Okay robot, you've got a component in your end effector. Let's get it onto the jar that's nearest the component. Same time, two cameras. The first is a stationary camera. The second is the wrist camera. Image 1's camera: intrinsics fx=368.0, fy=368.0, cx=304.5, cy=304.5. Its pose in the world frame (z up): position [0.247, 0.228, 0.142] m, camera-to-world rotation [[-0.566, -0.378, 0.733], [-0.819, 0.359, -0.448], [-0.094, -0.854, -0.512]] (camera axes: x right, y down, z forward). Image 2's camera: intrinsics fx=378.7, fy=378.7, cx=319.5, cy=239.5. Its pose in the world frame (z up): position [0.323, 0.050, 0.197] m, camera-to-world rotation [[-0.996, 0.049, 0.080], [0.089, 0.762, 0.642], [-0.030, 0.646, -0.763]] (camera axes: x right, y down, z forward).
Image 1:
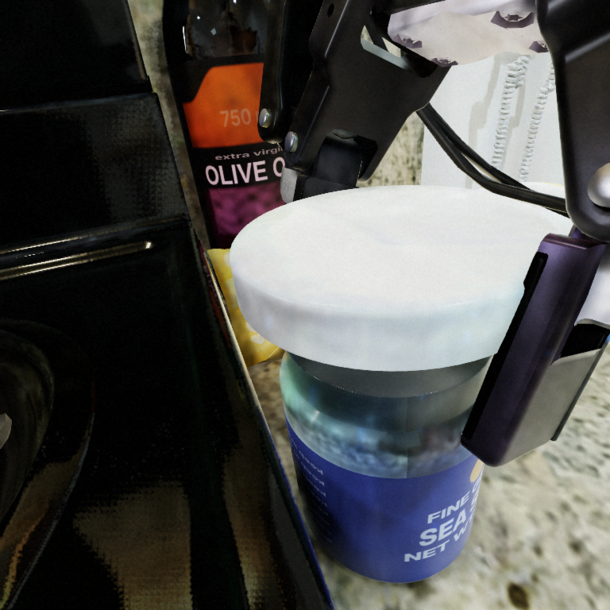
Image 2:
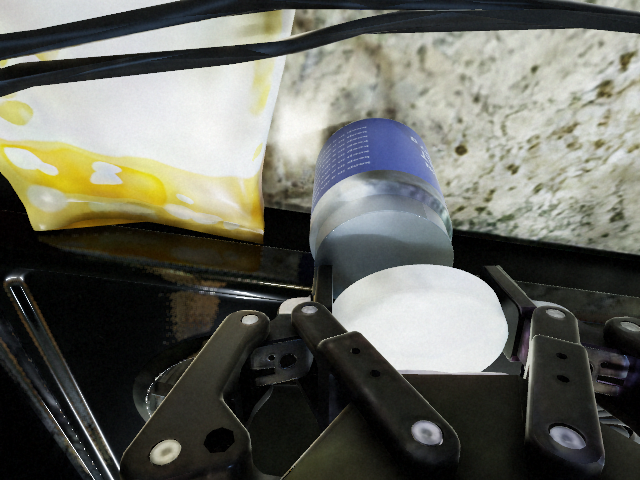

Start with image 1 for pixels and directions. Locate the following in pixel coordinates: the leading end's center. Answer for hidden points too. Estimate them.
(382, 272)

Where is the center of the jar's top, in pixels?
(382, 320)

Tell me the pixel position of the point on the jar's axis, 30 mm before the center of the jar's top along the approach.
(384, 219)

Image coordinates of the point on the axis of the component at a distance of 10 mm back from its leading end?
(382, 230)

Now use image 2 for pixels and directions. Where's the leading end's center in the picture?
(411, 323)

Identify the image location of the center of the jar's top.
(383, 267)

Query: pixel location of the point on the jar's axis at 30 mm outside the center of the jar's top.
(391, 325)

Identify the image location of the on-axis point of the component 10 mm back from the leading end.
(415, 345)

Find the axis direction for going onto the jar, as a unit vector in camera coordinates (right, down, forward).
[0.03, -0.65, 0.76]

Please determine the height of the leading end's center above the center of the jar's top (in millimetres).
22.0 mm

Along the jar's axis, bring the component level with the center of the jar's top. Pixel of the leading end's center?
(403, 282)

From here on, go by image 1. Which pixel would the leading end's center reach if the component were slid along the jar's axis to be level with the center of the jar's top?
(381, 349)

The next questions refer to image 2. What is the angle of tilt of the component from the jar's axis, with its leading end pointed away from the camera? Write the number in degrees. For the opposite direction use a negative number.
-1

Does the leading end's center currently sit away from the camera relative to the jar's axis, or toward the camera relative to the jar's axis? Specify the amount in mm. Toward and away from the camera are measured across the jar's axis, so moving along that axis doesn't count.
Away, 10.9 mm
